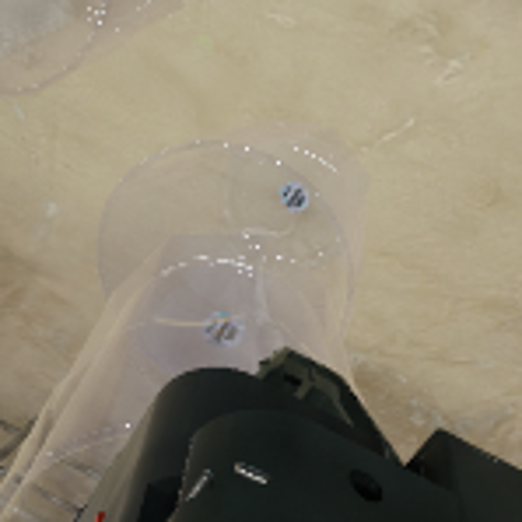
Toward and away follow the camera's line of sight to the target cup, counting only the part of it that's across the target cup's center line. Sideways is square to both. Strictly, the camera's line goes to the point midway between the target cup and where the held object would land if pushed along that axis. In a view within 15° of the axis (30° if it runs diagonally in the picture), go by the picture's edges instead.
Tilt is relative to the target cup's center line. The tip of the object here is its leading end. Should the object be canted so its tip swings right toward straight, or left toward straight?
Right
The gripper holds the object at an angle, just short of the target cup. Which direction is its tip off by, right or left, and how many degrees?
Left, 18 degrees
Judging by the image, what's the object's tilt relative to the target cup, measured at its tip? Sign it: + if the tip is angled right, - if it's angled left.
-18°
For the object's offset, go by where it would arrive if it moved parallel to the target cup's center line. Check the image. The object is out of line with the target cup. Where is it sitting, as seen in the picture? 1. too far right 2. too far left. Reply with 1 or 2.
1
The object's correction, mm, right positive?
-9.8 mm
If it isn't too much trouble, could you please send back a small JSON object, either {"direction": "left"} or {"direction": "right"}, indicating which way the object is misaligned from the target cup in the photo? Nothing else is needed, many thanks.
{"direction": "right"}
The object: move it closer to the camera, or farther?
Closer
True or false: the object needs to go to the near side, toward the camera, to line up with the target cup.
True
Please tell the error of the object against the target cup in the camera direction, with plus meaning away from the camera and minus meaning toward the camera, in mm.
+4.0 mm
